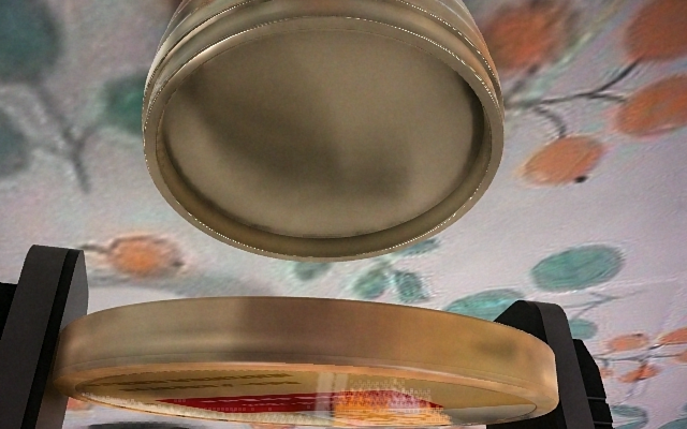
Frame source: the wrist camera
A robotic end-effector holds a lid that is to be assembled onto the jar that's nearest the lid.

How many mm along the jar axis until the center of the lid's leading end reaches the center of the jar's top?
42 mm

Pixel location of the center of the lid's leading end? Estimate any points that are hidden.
(310, 360)

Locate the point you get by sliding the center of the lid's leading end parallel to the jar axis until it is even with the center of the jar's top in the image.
(310, 165)

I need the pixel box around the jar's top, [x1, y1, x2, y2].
[142, 17, 505, 262]

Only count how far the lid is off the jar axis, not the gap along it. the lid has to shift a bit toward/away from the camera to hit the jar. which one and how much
away, 1 mm

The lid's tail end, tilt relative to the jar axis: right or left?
left

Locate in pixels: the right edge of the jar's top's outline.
(500, 166)

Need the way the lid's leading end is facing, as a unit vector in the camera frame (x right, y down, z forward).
[0.03, -0.92, 0.40]

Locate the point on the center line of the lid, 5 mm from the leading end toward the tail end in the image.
(309, 392)

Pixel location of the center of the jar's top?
(325, 167)

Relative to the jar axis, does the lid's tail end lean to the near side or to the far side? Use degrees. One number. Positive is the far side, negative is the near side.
14

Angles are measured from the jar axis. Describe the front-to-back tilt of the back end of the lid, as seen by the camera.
Leaning away from the camera
